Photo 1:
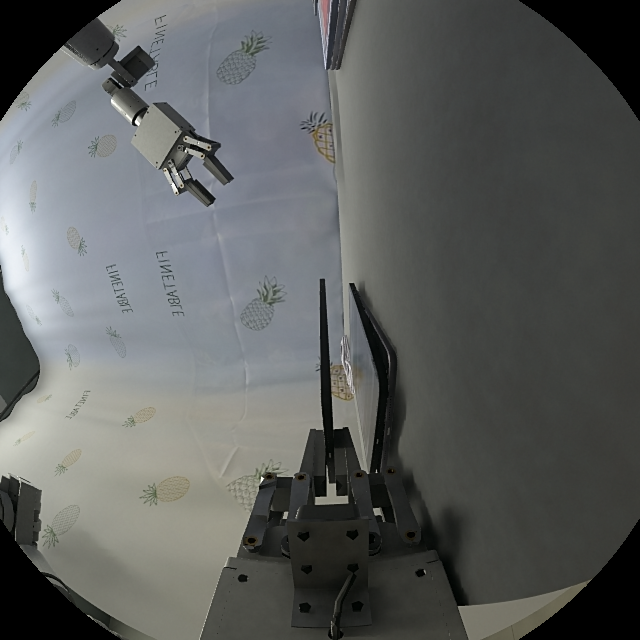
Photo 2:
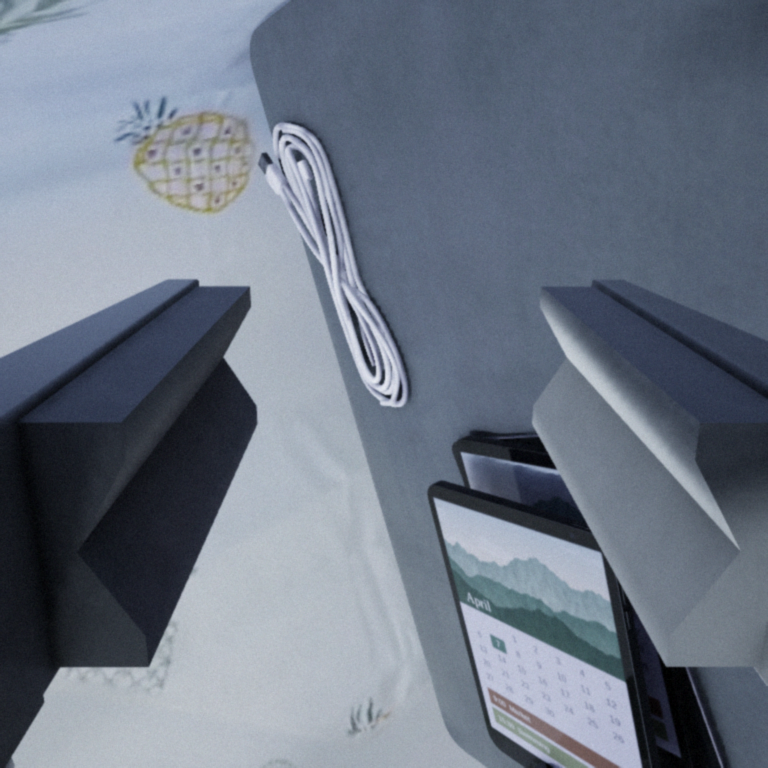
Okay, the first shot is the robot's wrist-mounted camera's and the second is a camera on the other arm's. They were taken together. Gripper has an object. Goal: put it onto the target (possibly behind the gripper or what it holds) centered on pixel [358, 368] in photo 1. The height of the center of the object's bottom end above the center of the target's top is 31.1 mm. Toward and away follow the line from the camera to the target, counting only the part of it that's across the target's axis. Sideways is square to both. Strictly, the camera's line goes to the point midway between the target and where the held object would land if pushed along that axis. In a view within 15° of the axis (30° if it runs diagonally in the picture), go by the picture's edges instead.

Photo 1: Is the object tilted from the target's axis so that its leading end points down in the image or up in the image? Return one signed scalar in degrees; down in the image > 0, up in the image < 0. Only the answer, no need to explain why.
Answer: 1

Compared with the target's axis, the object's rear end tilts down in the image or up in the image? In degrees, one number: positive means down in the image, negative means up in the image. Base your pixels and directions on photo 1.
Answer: -1

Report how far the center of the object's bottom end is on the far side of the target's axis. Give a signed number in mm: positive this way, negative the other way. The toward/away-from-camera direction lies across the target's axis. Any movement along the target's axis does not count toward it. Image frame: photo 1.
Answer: -16.5

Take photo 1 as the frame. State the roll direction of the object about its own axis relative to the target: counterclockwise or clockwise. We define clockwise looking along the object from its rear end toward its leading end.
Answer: clockwise

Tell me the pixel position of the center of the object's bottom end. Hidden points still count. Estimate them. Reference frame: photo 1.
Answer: (330, 371)

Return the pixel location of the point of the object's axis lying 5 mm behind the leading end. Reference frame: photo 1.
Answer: (325, 371)

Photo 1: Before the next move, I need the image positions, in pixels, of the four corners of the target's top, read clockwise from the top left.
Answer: (348, 280), (380, 381), (368, 478), (350, 363)

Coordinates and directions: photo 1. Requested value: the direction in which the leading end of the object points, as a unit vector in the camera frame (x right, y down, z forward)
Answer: [1.00, -0.06, -0.03]

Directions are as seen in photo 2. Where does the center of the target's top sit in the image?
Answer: (564, 600)

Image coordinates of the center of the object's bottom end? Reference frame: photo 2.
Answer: (546, 655)

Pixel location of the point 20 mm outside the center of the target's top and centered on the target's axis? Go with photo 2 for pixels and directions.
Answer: (541, 618)

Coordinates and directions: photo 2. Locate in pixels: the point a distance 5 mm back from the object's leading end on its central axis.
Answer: (540, 660)

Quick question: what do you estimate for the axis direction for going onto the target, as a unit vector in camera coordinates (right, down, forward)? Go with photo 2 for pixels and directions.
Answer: [0.78, -0.36, 0.50]

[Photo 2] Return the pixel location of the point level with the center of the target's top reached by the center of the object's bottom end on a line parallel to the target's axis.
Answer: (582, 625)

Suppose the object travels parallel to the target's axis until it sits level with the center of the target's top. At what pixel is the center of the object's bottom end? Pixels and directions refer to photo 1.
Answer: (360, 369)

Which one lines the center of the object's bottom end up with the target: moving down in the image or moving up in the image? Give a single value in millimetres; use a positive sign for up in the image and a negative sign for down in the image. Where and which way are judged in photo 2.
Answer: 16.5

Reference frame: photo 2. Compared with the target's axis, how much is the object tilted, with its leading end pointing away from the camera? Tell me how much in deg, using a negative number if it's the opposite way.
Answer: 1
